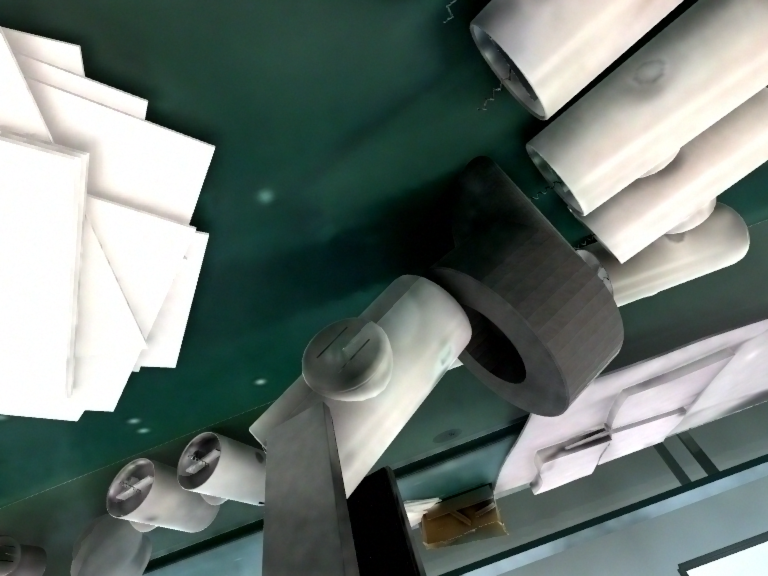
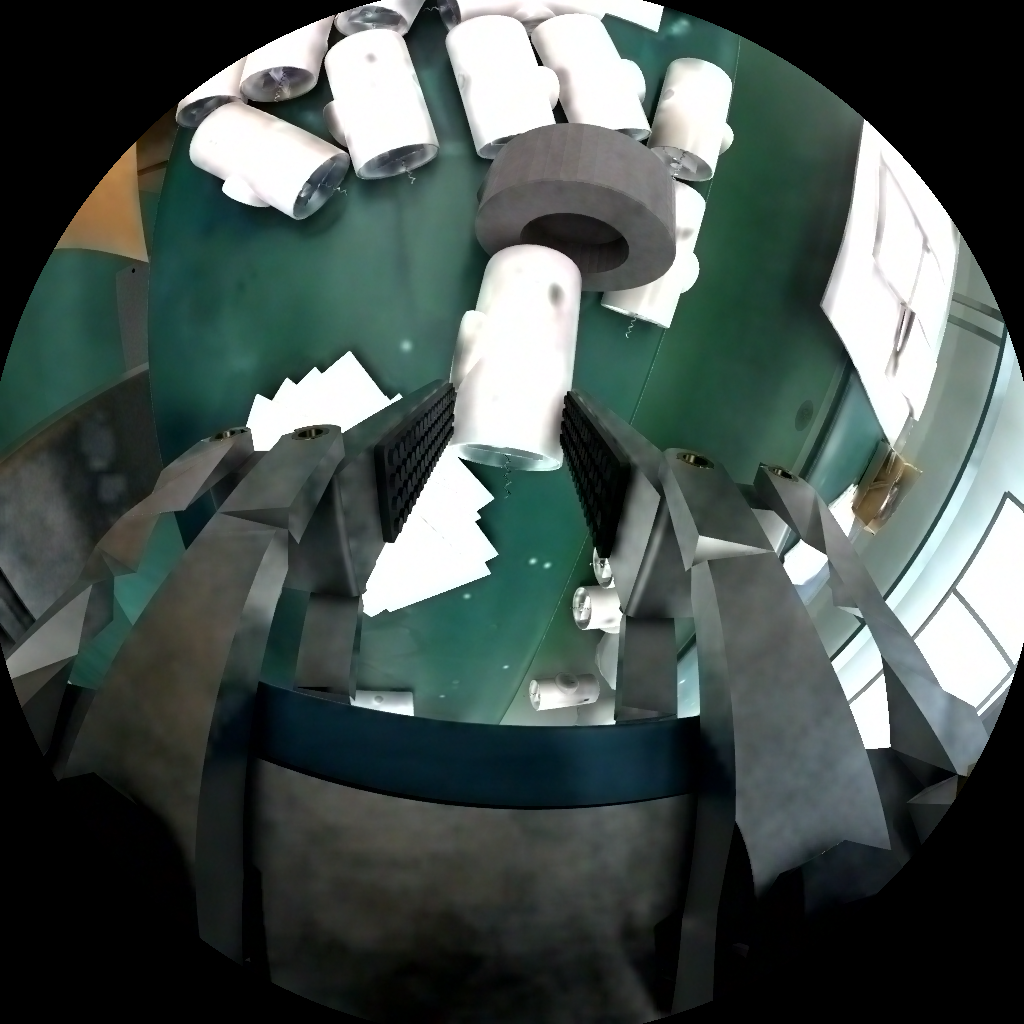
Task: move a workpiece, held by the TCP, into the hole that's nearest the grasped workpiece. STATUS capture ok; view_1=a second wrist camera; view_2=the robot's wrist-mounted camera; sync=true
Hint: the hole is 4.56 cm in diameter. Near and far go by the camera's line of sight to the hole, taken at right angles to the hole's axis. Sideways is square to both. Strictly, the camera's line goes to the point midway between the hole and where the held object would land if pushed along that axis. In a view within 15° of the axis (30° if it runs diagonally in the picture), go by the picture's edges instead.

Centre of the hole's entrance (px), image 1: (483, 343)
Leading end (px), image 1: (433, 308)
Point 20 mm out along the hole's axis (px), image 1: (452, 372)
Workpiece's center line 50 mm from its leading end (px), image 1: (363, 387)
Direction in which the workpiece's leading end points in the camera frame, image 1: [0.64, -0.65, 0.42]
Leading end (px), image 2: (534, 273)
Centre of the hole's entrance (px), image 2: (574, 246)
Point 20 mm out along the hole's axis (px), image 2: (568, 284)
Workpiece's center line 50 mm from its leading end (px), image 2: (519, 362)
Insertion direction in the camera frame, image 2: [0.17, -0.98, -0.13]
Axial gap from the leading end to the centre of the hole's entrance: 4.3 mm
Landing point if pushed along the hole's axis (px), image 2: (535, 265)
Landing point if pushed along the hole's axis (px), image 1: (440, 302)
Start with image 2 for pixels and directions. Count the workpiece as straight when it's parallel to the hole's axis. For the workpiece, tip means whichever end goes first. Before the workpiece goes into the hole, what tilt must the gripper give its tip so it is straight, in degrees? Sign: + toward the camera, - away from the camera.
+10°
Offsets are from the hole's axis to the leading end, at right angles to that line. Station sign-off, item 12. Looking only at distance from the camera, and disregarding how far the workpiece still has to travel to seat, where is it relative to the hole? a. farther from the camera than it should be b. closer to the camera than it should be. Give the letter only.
a
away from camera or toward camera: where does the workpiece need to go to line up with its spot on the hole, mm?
toward camera, 22.9 mm
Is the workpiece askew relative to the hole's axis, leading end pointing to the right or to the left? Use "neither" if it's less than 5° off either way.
neither
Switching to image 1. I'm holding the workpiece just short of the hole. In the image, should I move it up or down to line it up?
down
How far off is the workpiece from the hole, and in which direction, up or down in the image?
27.0 mm up
